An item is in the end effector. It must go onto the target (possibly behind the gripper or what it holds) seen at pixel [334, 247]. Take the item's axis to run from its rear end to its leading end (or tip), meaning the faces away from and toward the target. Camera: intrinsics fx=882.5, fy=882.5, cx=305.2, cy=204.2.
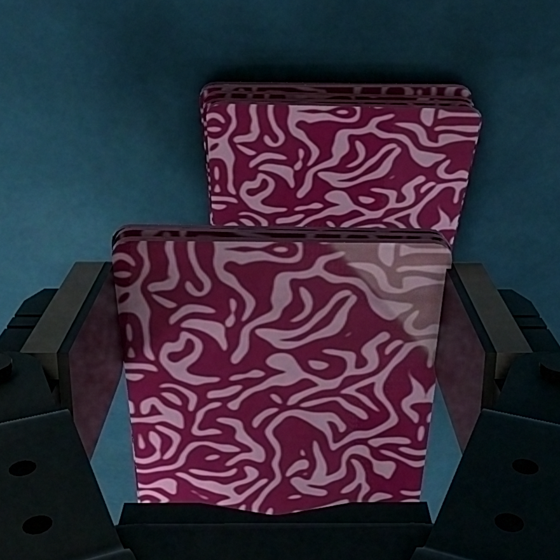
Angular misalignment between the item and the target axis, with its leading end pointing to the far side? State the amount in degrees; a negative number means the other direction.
13
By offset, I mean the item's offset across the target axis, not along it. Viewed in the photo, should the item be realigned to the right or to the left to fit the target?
Right
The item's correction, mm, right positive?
12.7 mm
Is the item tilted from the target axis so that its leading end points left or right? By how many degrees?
left, 1°
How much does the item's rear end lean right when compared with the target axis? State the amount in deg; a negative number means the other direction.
1
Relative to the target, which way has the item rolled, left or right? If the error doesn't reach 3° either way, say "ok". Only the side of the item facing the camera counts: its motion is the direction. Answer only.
ok
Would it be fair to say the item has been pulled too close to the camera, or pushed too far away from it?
pulled
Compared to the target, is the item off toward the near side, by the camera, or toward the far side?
Toward the near side, 7.0 mm.
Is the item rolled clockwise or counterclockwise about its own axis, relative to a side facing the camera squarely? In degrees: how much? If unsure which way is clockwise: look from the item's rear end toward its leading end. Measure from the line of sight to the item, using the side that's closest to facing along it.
0°
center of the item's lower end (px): (277, 409)
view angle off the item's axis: 45°
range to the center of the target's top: 21.2 cm
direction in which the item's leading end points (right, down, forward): [-0.02, -0.53, 0.85]
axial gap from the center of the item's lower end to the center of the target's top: 48.4 mm
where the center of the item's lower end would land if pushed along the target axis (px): (280, 228)
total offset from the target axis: 14.5 mm
